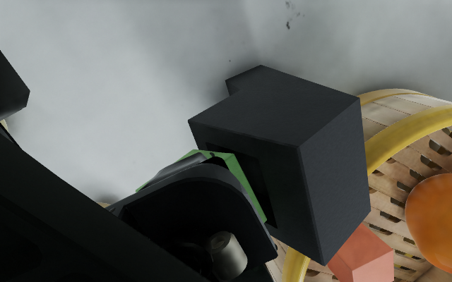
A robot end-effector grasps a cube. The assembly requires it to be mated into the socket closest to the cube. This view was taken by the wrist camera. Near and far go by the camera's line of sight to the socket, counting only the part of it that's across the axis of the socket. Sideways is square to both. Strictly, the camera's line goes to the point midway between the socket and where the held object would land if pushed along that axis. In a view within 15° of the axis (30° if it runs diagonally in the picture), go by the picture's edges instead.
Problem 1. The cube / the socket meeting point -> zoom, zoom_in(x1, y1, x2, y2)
zoom_in(150, 100, 310, 260)
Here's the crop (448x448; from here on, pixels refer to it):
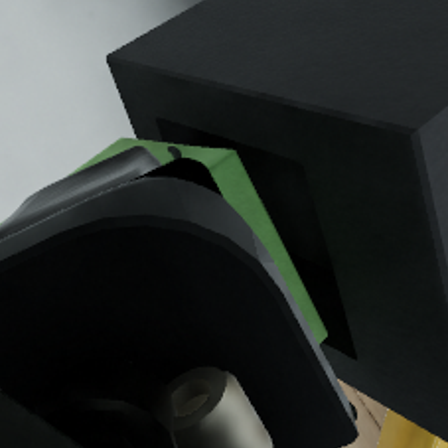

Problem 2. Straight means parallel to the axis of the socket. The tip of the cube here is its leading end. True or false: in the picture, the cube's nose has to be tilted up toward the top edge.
False

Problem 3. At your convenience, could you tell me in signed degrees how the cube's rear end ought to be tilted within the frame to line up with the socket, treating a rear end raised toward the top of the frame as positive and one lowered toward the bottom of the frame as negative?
+4°

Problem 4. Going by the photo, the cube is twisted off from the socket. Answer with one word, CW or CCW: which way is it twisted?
CCW

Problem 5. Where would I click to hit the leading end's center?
(221, 229)

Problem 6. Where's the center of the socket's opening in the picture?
(251, 233)

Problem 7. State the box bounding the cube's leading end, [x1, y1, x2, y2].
[121, 134, 334, 335]

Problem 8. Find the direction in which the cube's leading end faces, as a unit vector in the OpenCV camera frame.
[0.70, -0.54, 0.46]

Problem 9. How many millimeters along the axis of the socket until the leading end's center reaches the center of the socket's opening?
4 mm

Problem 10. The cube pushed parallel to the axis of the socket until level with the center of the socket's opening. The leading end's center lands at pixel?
(238, 216)

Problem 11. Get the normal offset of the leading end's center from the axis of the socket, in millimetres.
4 mm
